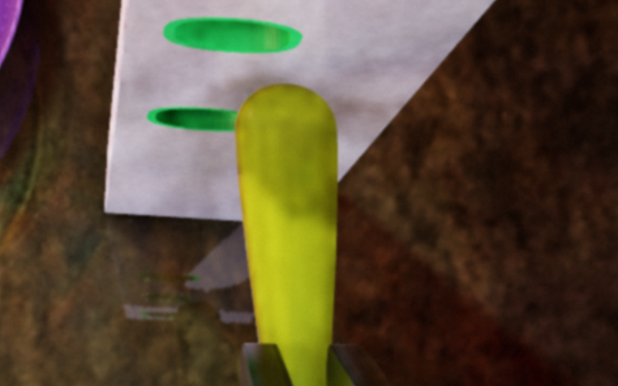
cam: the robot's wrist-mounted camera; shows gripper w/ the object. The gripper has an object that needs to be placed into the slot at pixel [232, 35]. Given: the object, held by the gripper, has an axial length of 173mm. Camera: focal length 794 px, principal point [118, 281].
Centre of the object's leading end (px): [283, 84]
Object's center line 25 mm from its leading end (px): [287, 191]
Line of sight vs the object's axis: 69°
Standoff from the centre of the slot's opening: 4.0 mm
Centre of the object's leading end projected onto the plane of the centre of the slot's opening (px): [283, 68]
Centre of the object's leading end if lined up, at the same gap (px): [232, 52]
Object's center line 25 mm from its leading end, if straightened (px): [284, 187]

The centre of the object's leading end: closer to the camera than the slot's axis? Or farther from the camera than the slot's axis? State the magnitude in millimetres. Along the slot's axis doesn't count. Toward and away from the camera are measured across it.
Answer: 14.6 mm farther

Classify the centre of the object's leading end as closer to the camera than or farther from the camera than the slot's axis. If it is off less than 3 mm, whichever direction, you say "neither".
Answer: Farther

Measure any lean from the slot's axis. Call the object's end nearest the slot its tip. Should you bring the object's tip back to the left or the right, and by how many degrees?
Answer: The right, 2°

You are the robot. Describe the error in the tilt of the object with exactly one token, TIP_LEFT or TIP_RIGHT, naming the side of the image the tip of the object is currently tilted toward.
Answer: TIP_LEFT

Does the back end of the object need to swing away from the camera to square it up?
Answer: No
